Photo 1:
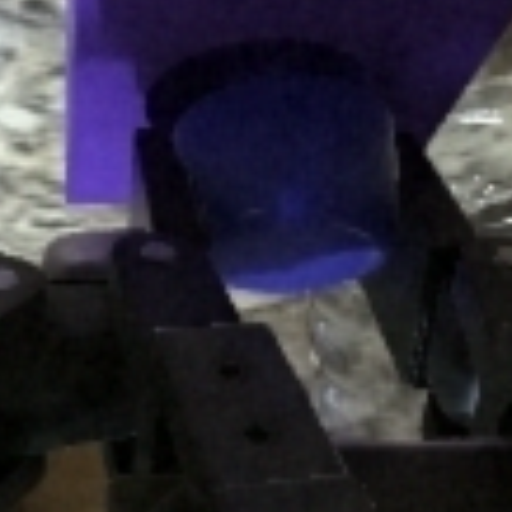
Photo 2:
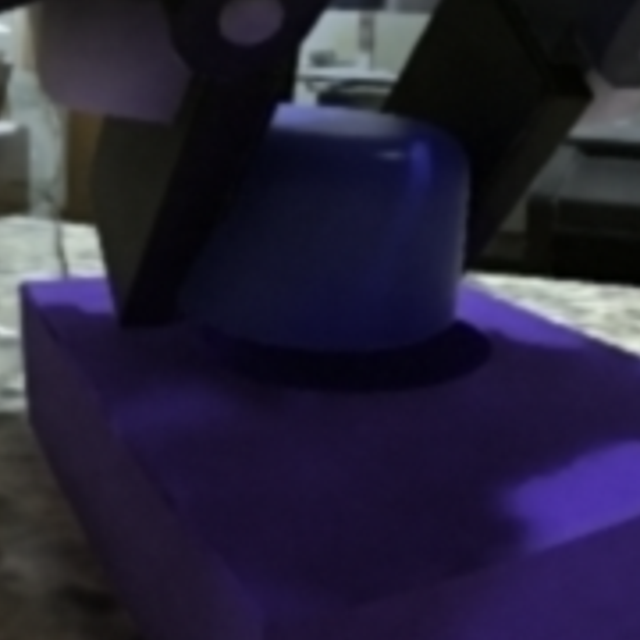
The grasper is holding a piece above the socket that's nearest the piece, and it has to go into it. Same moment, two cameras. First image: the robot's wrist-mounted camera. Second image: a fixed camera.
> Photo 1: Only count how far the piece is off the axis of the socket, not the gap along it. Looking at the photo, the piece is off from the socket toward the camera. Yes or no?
No
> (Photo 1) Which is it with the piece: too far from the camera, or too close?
Too far from the camera, 1.8 mm.
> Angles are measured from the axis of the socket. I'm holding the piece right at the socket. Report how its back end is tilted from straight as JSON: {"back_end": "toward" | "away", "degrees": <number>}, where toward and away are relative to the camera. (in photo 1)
{"back_end": "toward", "degrees": 3}
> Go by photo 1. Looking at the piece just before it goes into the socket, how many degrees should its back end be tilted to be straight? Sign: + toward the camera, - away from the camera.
-3°
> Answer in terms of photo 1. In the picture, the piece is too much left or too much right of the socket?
Too much right
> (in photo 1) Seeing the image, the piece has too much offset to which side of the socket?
The right
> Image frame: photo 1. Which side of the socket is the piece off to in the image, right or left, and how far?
Right, 3.0 mm
